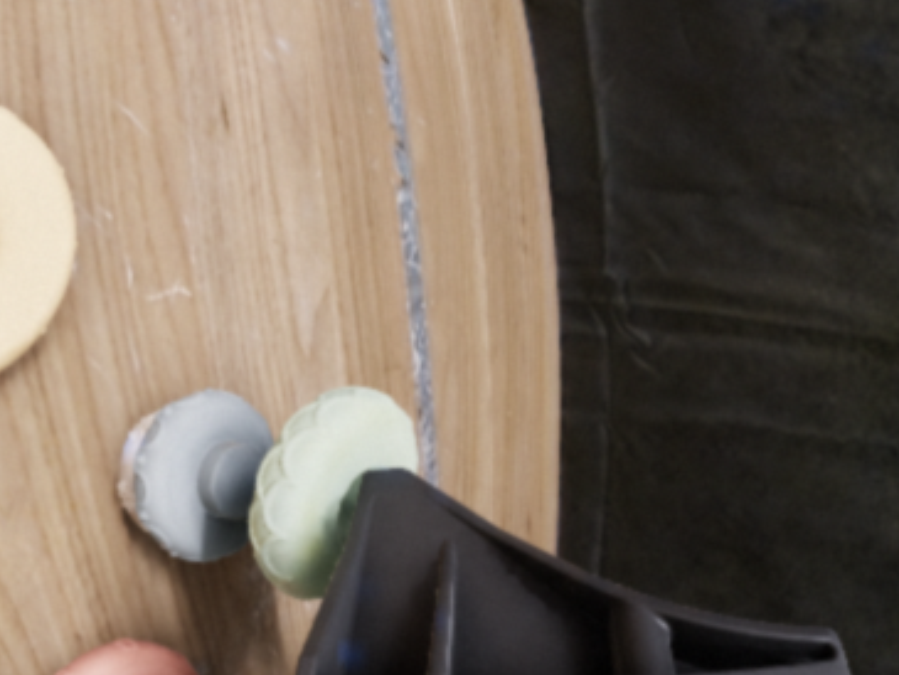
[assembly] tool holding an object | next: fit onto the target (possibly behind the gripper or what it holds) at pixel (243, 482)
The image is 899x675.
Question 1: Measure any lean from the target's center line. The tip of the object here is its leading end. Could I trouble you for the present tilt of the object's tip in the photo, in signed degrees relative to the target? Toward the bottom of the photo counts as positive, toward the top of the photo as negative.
-11°
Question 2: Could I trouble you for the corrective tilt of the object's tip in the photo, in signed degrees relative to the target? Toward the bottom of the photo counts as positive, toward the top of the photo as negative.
+11°
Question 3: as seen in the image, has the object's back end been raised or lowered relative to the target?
it's been lowered.
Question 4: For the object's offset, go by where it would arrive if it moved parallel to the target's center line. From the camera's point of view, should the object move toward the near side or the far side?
Toward the near side.
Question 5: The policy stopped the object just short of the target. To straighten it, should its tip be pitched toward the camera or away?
Its tip should be pitched away from the camera.
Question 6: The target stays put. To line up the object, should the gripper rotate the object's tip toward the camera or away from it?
Rotate the tip 4° away from the camera.
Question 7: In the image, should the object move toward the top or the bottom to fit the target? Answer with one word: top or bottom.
bottom
